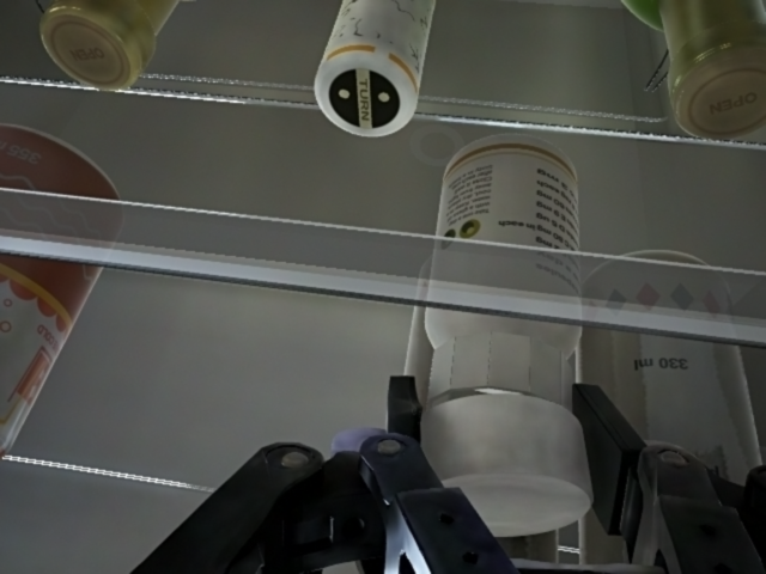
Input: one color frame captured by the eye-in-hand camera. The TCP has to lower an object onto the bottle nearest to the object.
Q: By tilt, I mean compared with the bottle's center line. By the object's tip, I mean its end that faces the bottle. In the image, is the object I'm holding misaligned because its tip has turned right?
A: No
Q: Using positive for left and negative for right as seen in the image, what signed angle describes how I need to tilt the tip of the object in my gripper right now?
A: -8°
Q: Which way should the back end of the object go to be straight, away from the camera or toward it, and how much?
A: Away from the camera, 6 degrees.
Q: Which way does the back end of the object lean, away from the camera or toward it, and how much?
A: Toward the camera, 6 degrees.
